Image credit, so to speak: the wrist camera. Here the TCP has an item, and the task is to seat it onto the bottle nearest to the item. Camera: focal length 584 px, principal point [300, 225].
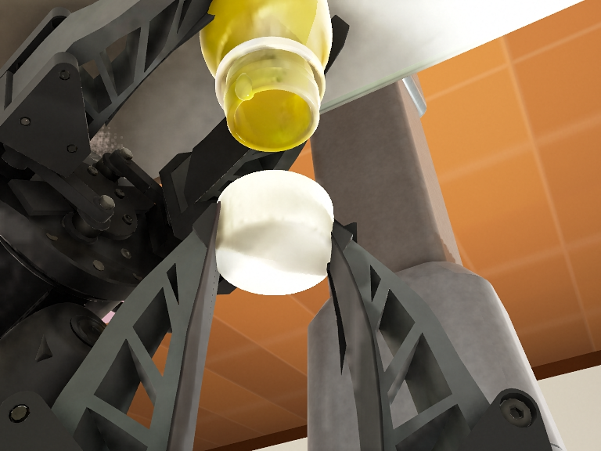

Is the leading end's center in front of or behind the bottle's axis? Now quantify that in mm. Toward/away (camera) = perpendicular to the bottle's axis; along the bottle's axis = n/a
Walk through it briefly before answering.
Leading end at [274, 212], bottle at [271, 120]
Gap along the axis ≈ 23.7 mm
Pushed straight on, it lands at [269, 148]
Its miss has a component of 27.8 px away from the viewer
Scale that way ≈ 2.51 px/mm
Offset = 27.8 / 2.51 = 11.1 mm
So: 11.1 mm behind
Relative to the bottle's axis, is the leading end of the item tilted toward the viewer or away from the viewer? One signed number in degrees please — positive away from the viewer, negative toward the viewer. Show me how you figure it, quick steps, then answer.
Leading end at [274, 212]
10 mm back along its center line: [274, 240]
If it were straight, that would be at [277, 243]
The difference has a component of 2.6 px toward the viewer
At about 2.19 px/mm, that's 2.6 / 2.19 = 1.2 mm
Its tail end leans asin(1.2 / 10) = 7° that way, so its leading end points away from the viewer
So: 7
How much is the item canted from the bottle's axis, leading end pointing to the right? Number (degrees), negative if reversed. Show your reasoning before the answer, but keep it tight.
Leading end at [274, 212]
10 mm back along its center line: [274, 240]
If it were straight, that would be at [277, 243]
The difference has a component of 2.1 px to the left
At about 3.88 px/mm, that's 2.1 / 3.88 = 0.5 mm
Its tail end leans asin(0.5 / 10) = 3° that way, so its leading end points to the right
So: 3
